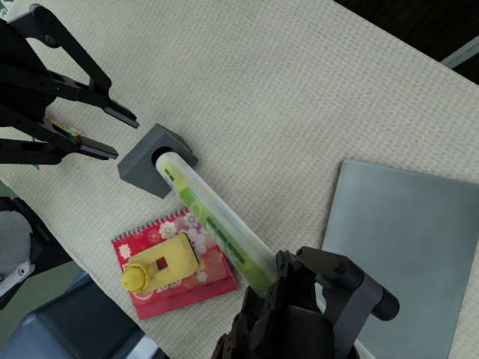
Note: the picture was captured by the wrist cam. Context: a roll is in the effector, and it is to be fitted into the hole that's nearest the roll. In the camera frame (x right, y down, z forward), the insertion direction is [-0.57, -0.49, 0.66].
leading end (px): [167, 162]
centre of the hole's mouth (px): [165, 158]
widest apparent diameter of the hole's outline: 27 px
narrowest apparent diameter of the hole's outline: 23 px
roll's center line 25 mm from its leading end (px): [176, 171]
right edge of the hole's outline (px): [177, 155]
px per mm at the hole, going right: 0.7
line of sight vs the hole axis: 29 deg
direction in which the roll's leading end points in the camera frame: [-0.67, -0.59, 0.46]
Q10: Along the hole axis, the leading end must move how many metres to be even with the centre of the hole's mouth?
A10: Unclear from this far: roughly 0.0000 to 0.0170 m. A closer look would settle it.
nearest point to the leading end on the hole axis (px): [166, 159]
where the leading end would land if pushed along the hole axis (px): [167, 161]
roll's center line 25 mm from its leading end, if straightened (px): [173, 169]
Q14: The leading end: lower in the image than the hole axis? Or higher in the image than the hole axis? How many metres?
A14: 0.0046 m lower
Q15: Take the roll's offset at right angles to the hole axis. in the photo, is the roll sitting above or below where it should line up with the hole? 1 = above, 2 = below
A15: 2
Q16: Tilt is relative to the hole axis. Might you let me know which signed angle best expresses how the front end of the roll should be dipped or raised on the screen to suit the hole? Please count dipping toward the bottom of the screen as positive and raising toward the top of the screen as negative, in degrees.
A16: +11°
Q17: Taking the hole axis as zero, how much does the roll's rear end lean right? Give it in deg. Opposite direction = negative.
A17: 8
